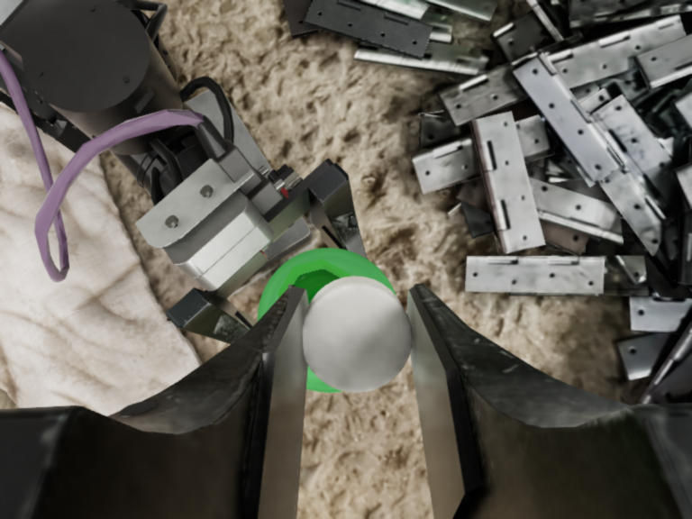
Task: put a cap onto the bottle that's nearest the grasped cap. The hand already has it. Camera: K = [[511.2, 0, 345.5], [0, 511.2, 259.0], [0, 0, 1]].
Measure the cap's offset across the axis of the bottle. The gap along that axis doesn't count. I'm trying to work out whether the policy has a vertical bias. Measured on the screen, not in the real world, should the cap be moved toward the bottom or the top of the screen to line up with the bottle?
Top
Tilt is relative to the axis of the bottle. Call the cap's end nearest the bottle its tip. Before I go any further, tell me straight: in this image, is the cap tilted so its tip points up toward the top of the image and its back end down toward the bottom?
Yes
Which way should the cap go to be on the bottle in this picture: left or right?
left
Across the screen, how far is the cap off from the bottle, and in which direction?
11.6 mm to the right
